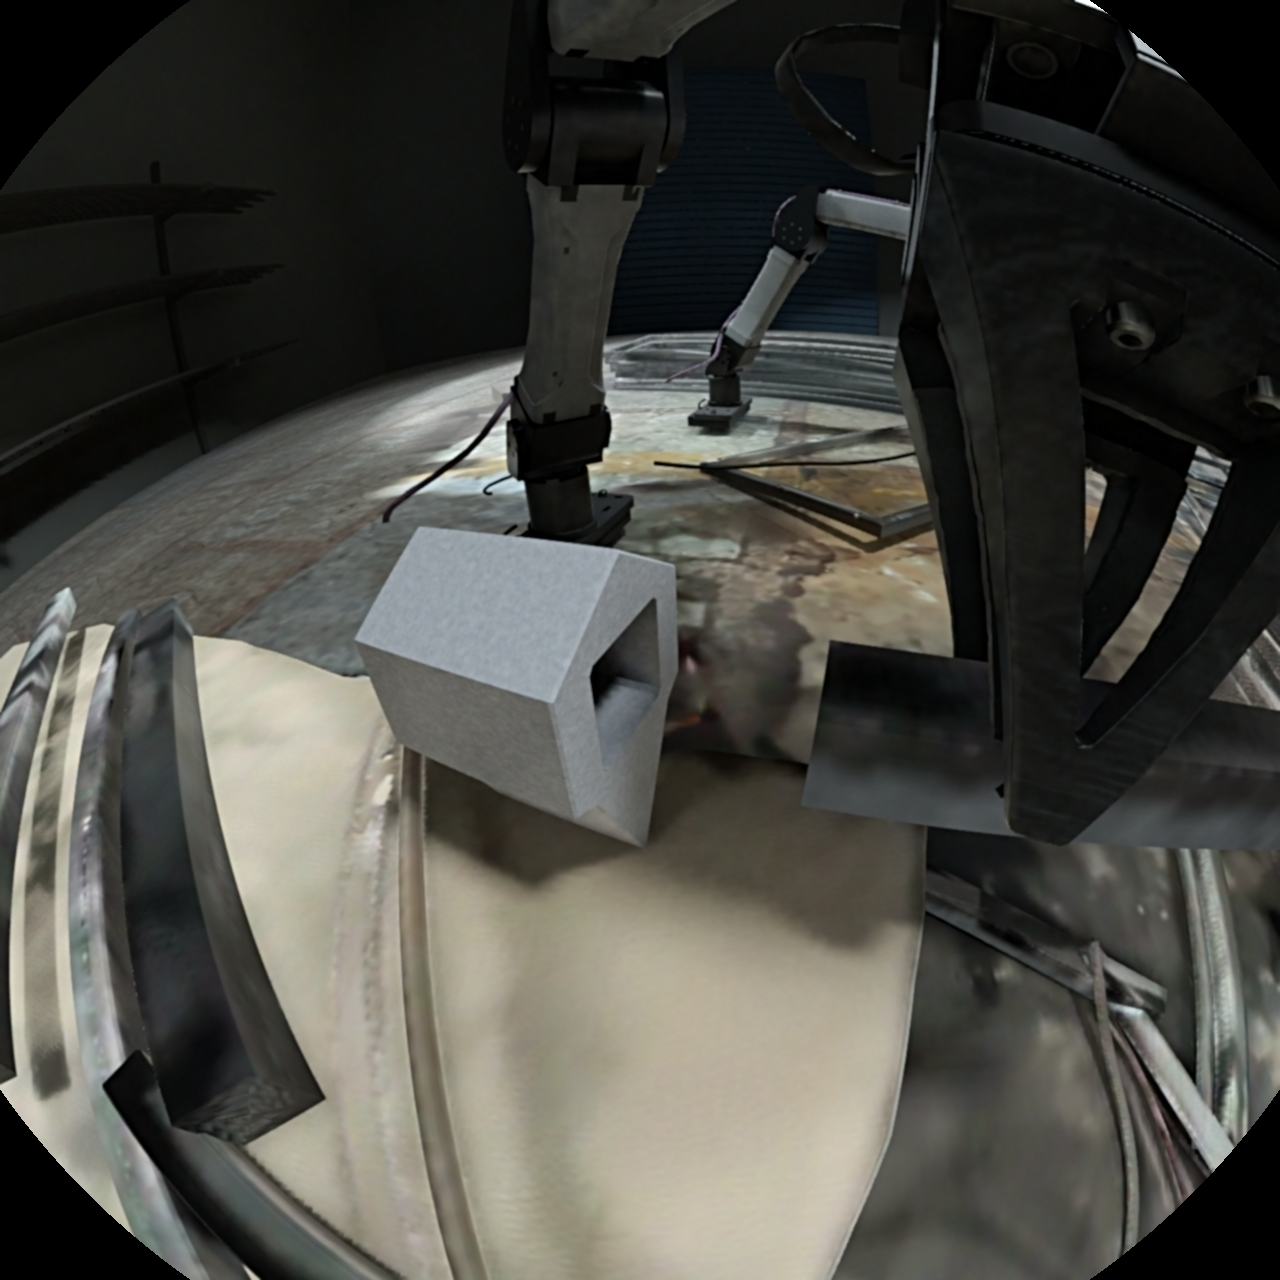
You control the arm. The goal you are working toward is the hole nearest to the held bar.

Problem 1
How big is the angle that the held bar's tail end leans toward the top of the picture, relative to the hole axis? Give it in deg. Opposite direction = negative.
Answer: 4

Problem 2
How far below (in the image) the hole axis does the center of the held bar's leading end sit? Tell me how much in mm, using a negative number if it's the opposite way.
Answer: -0.9

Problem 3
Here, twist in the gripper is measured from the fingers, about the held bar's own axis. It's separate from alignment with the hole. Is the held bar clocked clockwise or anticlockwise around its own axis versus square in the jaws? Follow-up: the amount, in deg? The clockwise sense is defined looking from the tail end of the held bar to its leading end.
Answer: Anticlockwise, 21 degrees

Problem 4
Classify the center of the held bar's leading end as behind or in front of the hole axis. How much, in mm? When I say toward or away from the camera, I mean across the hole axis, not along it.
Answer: Behind, 6.9 mm

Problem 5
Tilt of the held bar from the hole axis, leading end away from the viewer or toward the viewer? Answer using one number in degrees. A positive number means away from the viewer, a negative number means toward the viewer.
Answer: -2

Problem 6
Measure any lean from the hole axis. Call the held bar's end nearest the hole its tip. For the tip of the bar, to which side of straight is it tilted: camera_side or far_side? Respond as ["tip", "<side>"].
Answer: ["tip", "camera_side"]

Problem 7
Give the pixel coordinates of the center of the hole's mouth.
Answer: (630, 683)

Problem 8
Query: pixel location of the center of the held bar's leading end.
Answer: (817, 721)

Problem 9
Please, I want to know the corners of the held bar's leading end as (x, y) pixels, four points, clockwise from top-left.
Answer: (830, 636), (817, 715), (816, 725), (800, 809)

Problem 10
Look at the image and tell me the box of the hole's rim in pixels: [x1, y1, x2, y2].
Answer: [588, 593, 661, 775]

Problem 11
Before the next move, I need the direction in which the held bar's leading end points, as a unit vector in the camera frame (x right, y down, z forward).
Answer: [-0.93, -0.14, 0.35]

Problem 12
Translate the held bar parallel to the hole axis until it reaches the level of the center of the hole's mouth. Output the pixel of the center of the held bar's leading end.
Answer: (646, 681)
